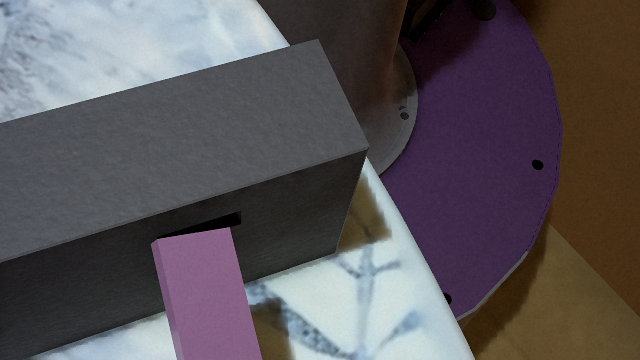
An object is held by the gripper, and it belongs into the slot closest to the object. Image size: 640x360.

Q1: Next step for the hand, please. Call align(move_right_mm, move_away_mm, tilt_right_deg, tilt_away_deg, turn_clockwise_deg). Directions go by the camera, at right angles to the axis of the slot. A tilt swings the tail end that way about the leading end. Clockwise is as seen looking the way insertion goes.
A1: align(2.7, 14.6, 6, -12, -19)
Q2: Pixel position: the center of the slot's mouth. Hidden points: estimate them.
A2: [200, 230]
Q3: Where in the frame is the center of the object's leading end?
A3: [190, 235]
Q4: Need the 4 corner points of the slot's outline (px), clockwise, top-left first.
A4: [156, 237], [241, 210], [241, 223], [159, 250]
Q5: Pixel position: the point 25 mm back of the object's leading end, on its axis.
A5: [213, 333]
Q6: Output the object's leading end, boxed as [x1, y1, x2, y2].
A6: [150, 227, 229, 244]
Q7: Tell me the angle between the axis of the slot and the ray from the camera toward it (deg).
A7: 67°
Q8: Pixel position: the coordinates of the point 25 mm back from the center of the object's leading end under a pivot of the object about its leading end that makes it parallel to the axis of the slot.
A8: [223, 326]
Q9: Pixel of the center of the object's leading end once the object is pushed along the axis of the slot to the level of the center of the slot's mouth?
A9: [182, 213]
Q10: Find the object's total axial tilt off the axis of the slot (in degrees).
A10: 14°
